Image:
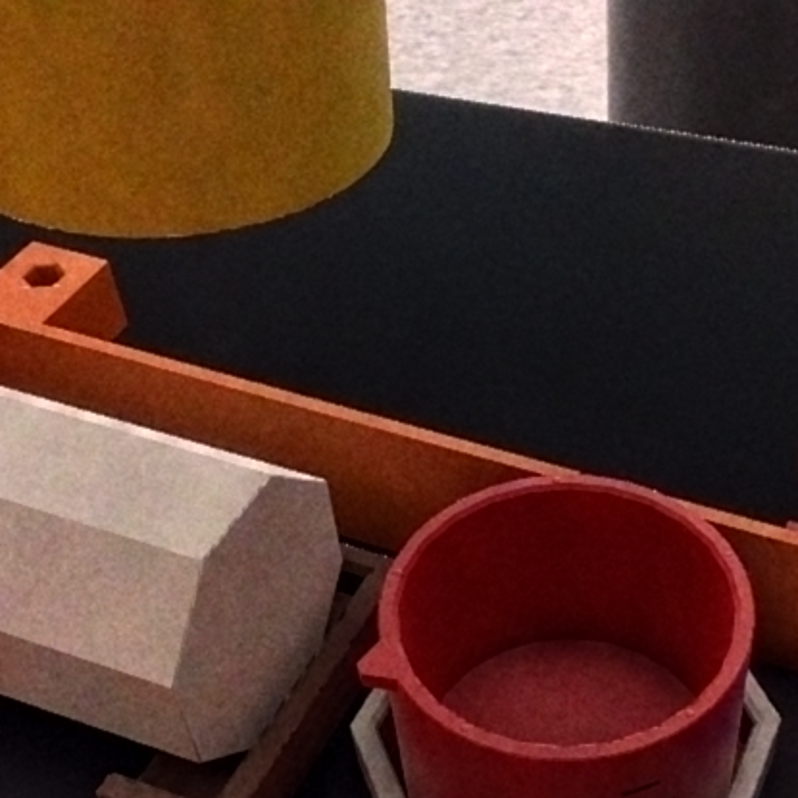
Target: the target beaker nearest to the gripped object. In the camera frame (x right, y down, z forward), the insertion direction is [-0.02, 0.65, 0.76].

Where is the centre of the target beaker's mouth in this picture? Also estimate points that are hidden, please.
x=567, y=603
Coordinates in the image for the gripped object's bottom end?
x=172, y=126
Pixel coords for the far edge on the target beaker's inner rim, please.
x=540, y=485
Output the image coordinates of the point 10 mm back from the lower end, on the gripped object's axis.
x=155, y=34
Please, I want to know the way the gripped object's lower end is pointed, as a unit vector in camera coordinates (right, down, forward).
[-0.06, 0.70, 0.72]
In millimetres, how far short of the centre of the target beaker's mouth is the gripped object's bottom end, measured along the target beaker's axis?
72.9 mm
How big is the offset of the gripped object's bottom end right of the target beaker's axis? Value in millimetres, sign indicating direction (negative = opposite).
-41.1
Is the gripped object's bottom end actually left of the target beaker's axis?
Yes
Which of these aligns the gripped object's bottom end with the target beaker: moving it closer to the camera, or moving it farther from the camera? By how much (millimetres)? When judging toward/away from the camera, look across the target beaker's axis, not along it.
Closer, 13.5 mm
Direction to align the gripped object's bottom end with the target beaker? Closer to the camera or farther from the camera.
Closer
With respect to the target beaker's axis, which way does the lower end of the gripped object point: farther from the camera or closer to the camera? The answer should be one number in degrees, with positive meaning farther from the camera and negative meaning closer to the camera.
-3
